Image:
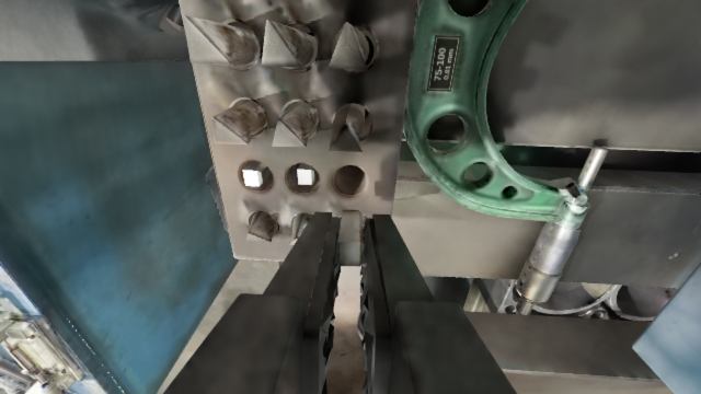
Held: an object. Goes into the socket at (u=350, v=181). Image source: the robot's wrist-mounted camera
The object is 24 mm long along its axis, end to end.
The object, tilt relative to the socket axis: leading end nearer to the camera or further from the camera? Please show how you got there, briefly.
If it were straight, the object would be seen about 32° from end-on
It's seen about 20° from end-on
Its tail end leans 32 - 20 = 12° nearer to the camera, so its leading end points further from the camera
Answer: further

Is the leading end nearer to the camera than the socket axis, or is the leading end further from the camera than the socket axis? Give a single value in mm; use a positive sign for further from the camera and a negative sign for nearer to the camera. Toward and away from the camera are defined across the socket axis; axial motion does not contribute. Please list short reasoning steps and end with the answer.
Leading end at (352, 219), socket at (350, 181)
Gap along the axis ≈ 15.8 mm
Pushed straight in, it lands at (354, 195)
Its miss has a component of 14.2 px further from the camera
Scale that way ≈ 2.5 px/mm
Offset = 14.2 / 2.5 = 5.7 mm
Answer: 5.7
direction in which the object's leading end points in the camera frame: [0.02, -0.26, 0.97]
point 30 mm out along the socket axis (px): (344, 229)
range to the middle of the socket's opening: 9.4 cm
